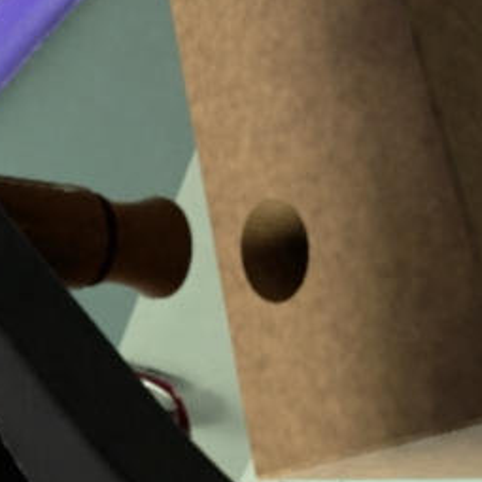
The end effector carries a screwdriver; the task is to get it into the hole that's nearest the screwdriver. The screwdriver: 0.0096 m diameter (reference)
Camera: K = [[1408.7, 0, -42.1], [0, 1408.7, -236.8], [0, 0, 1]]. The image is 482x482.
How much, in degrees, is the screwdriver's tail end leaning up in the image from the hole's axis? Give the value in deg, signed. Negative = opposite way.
1.4
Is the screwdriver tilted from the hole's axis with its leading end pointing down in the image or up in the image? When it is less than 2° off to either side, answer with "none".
none
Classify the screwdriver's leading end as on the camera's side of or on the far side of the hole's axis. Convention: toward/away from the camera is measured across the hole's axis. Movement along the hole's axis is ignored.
camera's side
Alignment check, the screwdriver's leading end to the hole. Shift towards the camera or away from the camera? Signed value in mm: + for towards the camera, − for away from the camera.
-9
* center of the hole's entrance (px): [274, 250]
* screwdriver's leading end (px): [165, 248]
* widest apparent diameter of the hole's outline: 106 px
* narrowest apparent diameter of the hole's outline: 69 px
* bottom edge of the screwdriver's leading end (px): [162, 300]
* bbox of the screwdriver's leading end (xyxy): [135, 197, 197, 300]
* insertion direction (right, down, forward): [0.86, 0.23, 0.46]
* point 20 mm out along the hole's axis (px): [128, 236]
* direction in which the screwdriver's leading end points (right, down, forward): [0.86, 0.25, 0.45]
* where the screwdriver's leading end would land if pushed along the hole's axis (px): [335, 263]
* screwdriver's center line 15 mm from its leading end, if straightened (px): [36, 237]
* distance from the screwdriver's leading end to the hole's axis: 9 mm
